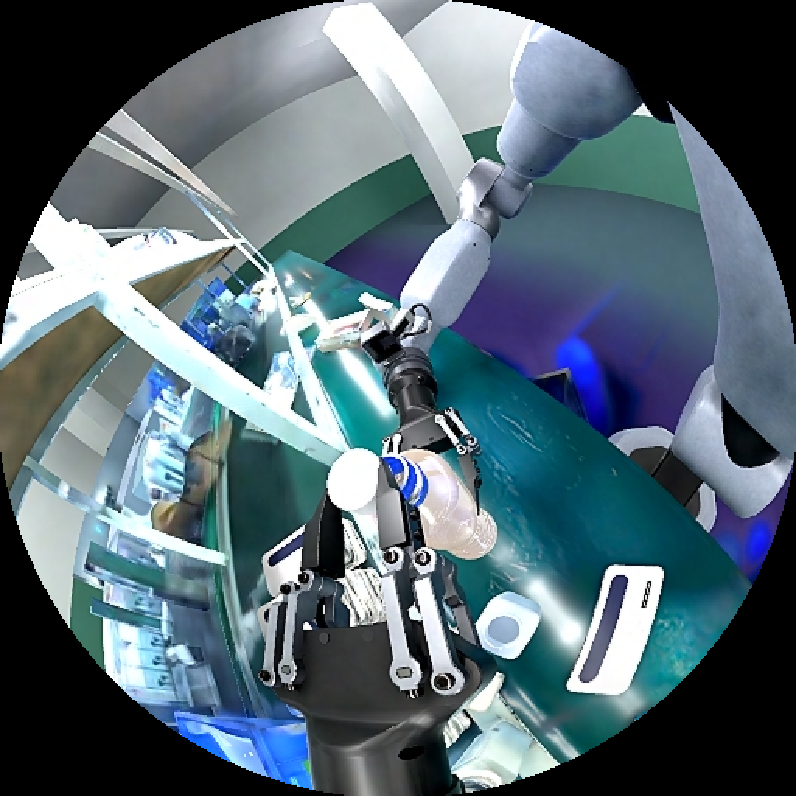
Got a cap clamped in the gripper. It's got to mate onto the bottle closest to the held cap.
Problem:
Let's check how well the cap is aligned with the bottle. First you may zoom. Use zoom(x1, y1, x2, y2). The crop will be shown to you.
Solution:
zoom(280, 400, 440, 560)
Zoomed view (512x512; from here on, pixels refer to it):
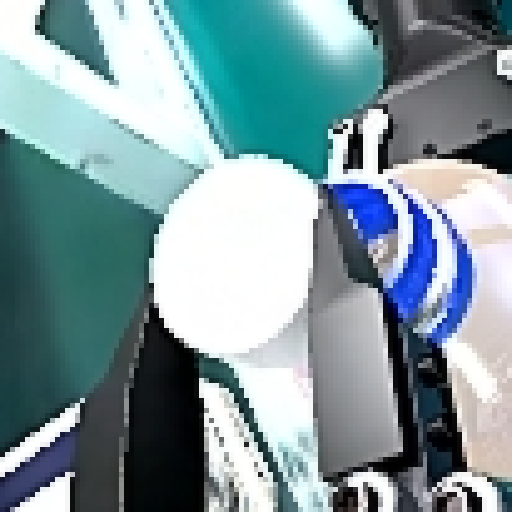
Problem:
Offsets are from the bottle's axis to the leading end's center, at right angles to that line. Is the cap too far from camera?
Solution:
Yes
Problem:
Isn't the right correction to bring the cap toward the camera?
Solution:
Yes
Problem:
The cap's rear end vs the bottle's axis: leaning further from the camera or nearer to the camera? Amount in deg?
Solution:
nearer, 3 deg
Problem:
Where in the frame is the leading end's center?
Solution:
(277, 274)
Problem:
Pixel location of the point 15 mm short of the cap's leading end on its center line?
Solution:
(230, 251)
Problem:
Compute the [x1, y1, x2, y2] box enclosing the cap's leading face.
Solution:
[198, 182, 364, 370]
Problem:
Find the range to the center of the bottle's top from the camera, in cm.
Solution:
16.5 cm
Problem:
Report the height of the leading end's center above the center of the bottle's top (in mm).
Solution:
2 mm
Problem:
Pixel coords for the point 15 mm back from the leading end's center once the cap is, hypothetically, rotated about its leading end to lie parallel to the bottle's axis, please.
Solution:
(229, 245)
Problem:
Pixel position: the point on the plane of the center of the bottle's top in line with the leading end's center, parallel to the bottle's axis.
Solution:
(283, 278)
